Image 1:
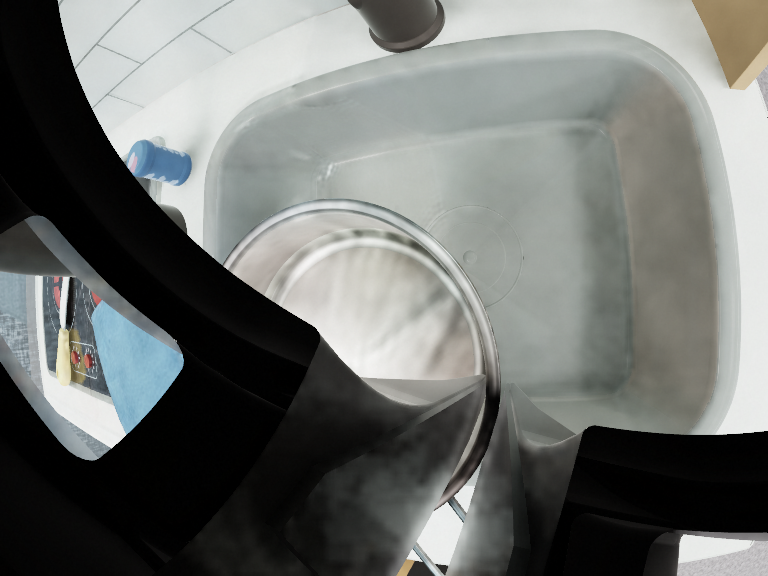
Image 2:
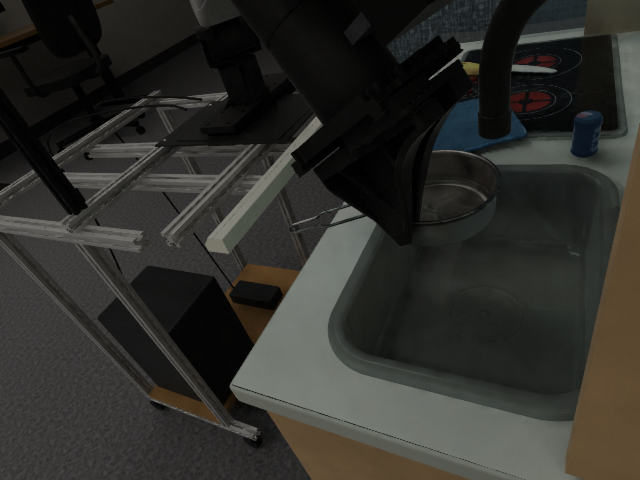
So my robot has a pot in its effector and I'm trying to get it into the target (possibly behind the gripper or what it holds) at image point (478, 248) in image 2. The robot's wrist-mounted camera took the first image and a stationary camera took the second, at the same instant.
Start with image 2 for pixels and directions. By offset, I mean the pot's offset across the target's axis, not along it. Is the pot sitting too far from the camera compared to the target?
Yes
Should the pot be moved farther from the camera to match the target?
No
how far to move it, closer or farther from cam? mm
closer, 27.0 mm
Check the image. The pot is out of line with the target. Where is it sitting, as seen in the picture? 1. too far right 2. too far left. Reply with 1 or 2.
2
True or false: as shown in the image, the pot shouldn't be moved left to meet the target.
True
